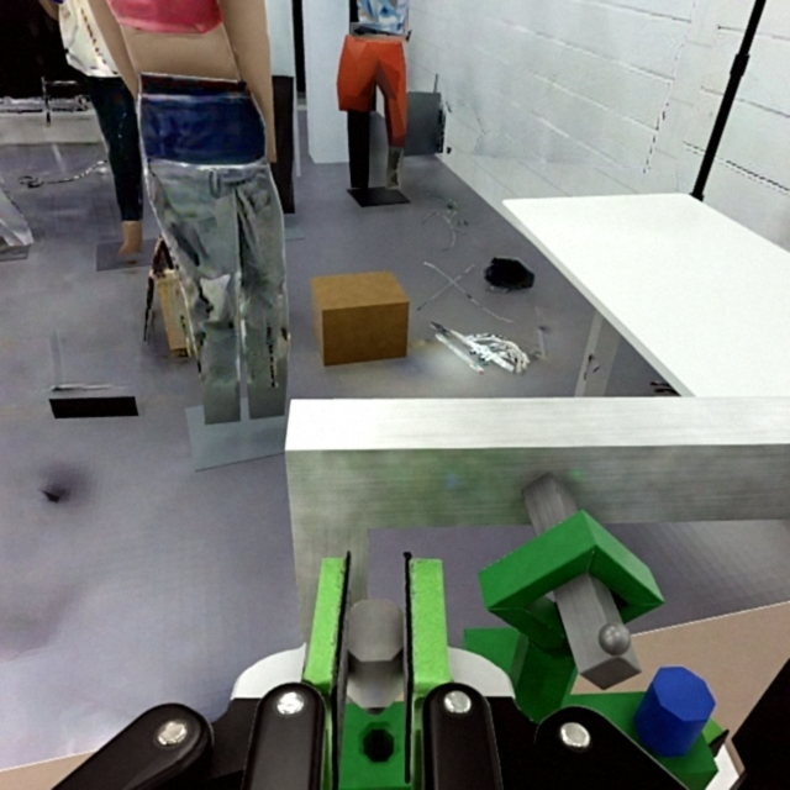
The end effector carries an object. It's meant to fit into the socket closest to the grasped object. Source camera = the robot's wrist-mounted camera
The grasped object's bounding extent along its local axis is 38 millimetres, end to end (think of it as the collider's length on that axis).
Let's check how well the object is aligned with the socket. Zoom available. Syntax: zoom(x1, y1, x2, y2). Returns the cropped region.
zoom(280, 580, 490, 790)
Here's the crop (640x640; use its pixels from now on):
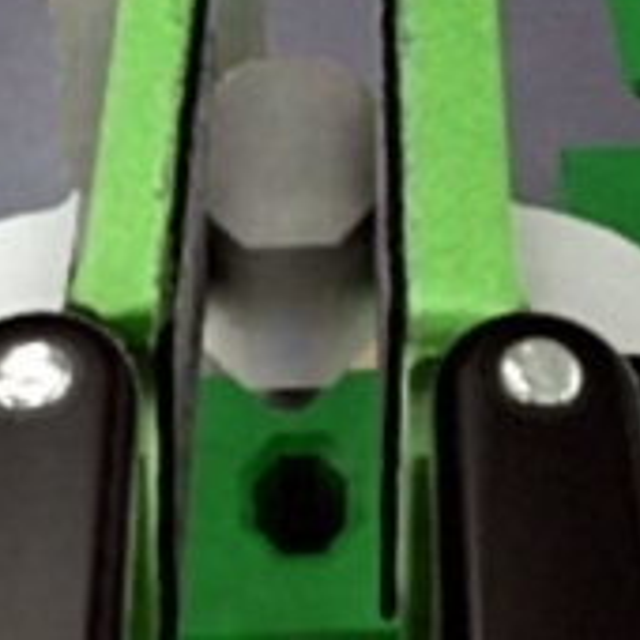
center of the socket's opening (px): [302, 495]
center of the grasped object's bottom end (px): [286, 394]
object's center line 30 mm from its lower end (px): [287, 205]
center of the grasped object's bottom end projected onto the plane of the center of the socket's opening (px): [282, 512]
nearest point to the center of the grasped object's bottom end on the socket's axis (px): [307, 376]
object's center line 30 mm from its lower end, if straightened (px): [292, 195]
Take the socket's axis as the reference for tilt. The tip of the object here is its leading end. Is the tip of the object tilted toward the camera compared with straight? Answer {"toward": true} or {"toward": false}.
{"toward": false}
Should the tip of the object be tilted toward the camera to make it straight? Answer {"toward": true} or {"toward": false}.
{"toward": true}
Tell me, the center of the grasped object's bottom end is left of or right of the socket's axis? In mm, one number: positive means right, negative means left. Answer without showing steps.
-1.8
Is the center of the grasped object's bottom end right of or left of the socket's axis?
left
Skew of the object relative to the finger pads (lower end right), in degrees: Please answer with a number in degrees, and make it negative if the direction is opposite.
0
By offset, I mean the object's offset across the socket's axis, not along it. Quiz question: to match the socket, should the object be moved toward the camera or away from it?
Away from it
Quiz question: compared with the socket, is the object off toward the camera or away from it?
Toward it
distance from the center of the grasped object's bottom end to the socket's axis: 2.4 mm
